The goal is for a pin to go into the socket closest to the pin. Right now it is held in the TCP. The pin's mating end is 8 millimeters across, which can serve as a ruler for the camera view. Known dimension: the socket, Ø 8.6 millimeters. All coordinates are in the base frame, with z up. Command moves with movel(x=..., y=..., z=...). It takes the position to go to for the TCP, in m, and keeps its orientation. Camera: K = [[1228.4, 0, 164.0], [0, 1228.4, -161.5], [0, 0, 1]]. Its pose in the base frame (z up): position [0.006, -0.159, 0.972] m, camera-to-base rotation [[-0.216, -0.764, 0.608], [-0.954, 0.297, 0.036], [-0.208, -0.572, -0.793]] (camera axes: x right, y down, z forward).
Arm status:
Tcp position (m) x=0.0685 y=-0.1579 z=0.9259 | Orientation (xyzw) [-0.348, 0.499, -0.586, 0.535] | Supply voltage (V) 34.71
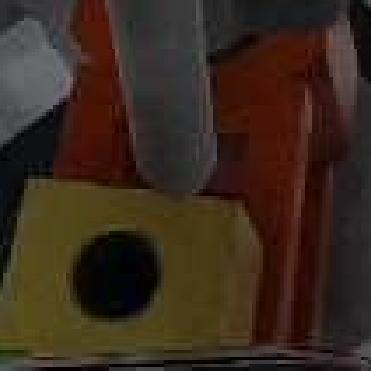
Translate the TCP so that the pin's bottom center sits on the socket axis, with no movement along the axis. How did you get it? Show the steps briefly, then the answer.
Now at x=0.0685 y=-0.1579 z=0.9259
Move by x=-0.0051 y=0.0095 z=0.0000
x: 0.0685 - 0.0051 = 0.0634
y: -0.1579 + 0.0095 = -0.1484
z: 0.9259 + 0.0000 = 0.9259
Answer: movel(x=0.0634, y=-0.1484, z=0.9259)
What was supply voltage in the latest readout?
34.71 V
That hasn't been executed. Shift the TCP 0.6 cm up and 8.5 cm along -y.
movel(x=0.0685, y=-0.2429, z=0.9319)
